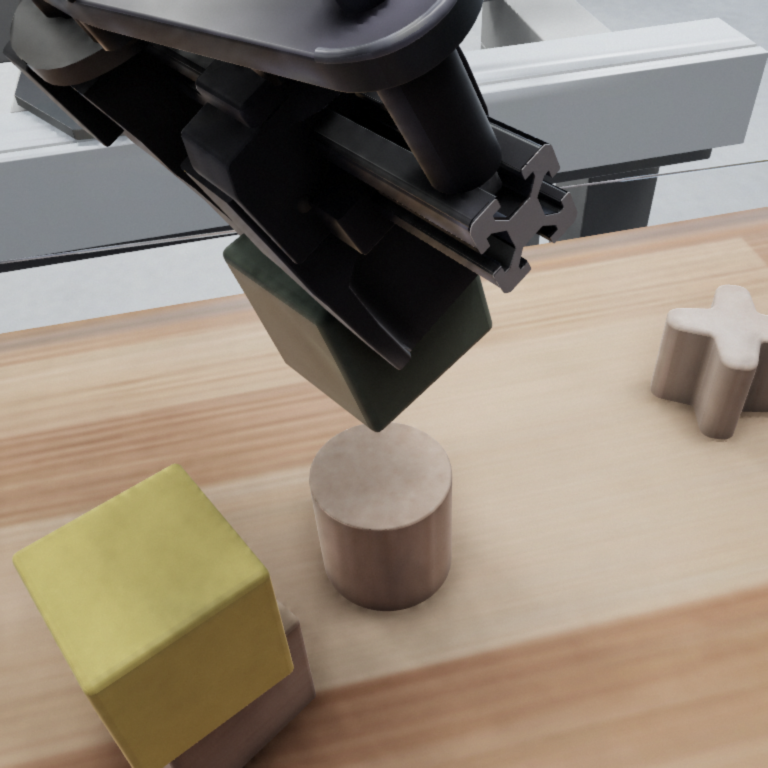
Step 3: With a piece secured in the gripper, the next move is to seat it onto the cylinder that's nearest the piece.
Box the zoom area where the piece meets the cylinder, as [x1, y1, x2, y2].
[240, 190, 670, 620]
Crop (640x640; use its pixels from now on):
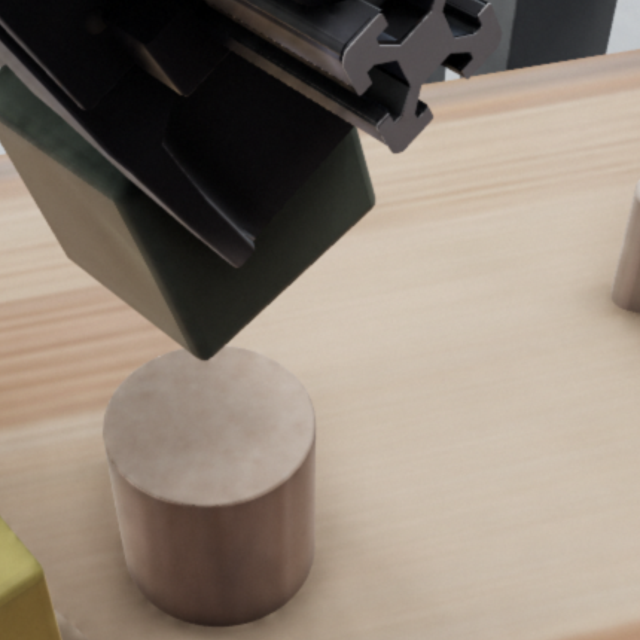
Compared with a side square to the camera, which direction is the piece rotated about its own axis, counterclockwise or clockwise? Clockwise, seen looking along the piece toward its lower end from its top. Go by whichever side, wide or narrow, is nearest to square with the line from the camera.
Counterclockwise
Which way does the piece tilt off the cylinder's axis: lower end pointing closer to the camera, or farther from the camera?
Farther
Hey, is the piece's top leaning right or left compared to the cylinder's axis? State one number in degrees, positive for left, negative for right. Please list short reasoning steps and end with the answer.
Lower end at (217, 230)
10 mm back along its center line: (192, 173)
If it were straight, that would be at (213, 162)
The difference has a component of 22.1 px left
At about 9.0 px/mm, that's 22.1 / 9.0 = 2.5 mm
Its top leans asin(2.5 / 10) = 14° that way, so its lower end points right
So: 14
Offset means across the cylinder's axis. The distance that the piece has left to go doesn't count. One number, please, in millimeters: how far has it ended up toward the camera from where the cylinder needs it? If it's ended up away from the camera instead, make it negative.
-1.7 mm
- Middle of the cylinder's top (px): (208, 419)
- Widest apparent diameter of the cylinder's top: 215 px
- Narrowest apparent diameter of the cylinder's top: 161 px
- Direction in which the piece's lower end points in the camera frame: [0.28, 0.59, 0.76]
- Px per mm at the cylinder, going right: 7.5
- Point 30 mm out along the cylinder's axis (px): (195, 252)
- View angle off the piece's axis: 43°
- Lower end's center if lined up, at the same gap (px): (195, 241)
